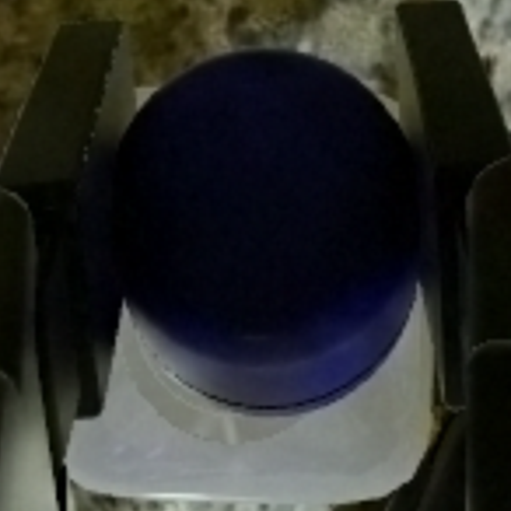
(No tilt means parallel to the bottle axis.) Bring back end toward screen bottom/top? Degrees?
Toward screen bottom, 23.0°
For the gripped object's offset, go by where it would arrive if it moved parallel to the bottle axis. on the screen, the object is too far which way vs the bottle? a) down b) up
b
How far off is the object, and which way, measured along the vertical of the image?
7 mm toward the top
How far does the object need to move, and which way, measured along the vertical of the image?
7 mm toward the bottom
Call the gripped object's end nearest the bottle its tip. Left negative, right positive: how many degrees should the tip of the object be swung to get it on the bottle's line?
-4.4°
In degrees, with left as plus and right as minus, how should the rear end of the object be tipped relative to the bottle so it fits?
-4.4°
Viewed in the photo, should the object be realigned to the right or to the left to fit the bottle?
Left
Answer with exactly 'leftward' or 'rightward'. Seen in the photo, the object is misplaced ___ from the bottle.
rightward
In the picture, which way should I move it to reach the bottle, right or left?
left
